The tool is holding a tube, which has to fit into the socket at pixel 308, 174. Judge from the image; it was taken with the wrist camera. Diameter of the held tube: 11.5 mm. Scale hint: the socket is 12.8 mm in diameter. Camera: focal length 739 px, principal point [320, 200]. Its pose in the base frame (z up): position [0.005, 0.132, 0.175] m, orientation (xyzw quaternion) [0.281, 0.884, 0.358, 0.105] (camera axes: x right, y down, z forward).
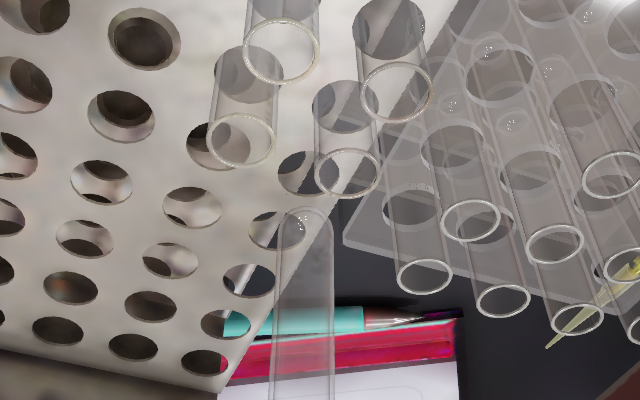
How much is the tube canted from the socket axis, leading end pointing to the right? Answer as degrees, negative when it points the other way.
+1.3
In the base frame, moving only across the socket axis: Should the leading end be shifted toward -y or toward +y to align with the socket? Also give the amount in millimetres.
7 mm -y
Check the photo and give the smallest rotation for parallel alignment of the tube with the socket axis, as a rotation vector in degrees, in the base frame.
[2, -3, 0]
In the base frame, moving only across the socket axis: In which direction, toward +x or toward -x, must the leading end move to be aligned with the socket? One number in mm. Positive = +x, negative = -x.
-6
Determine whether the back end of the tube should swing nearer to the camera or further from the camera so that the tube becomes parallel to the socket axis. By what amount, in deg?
3.2 degrees nearer
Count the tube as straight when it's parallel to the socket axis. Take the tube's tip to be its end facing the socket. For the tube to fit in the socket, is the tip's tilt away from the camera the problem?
No
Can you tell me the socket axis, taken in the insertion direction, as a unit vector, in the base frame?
[0.00, 0.00, -1.00]
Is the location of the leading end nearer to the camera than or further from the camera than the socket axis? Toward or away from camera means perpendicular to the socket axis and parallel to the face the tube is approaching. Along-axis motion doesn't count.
further
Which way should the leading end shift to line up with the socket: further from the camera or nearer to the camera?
nearer
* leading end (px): [306, 212]
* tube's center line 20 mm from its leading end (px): [304, 289]
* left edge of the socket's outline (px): [277, 174]
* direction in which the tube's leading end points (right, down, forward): [0.01, -0.73, 0.68]
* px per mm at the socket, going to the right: 4.8
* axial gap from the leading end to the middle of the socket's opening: 2 mm
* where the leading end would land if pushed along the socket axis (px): [306, 205]
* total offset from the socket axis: 9 mm
